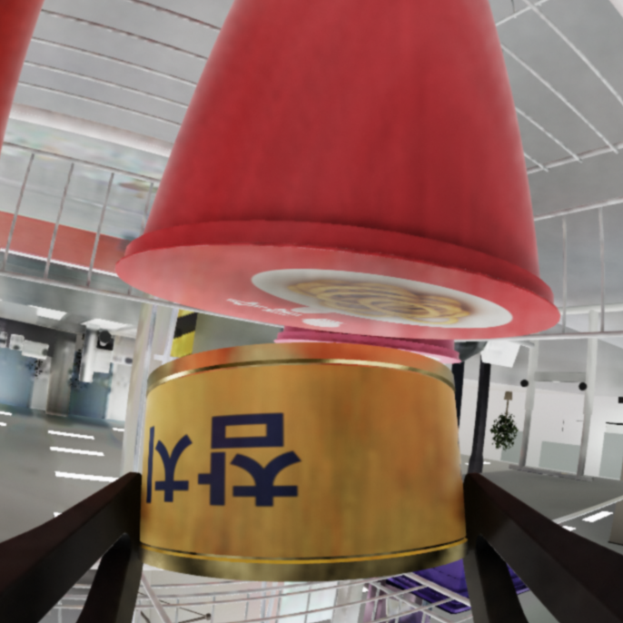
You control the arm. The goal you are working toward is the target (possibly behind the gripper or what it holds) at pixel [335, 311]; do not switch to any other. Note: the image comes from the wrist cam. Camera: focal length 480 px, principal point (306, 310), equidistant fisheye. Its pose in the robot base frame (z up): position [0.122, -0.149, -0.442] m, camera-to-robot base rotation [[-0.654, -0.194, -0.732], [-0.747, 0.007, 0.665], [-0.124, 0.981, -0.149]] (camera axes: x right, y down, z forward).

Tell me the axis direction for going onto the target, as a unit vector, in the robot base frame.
[0.00, 0.00, -1.00]
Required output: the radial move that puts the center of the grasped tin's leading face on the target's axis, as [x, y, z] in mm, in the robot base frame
[-5.5, -3.4, 0.0]
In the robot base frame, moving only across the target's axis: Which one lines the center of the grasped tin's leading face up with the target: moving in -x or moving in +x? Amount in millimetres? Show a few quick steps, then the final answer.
Move right ≈ 6.1 mm, along [-0.65, -0.76, 0.00]
Move away from the camera ≈ 2.0 mm, along [-0.76, 0.65, 0.00]
x: 6.1 × -0.65 + 2.0 × -0.76 = -5.5 mm
So: 5.5 mm -x
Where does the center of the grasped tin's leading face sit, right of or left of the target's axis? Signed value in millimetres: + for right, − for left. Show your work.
Leading end at (300, 395), target at (335, 311)
Gap along the axis ≈ 22.0 mm
Pushed straight on, it lands at (311, 307)
Its miss has a component of 24.4 px left
Scale that way ≈ 3.98 px/mm
Offset = 24.4 / 3.98 = 6.1 mm
So: -6.1
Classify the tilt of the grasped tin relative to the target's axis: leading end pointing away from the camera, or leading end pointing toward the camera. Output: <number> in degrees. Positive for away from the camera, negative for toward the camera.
16
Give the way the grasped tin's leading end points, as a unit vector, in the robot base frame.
[-0.11, 0.28, -0.95]
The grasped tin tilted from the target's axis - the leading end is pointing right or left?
Left
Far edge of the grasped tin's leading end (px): (304, 423)
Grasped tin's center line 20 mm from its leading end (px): (301, 476)
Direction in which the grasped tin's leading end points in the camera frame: [-0.02, -0.91, 0.41]
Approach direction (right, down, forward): [0.12, -0.98, 0.15]
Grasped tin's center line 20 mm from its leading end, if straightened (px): (290, 474)
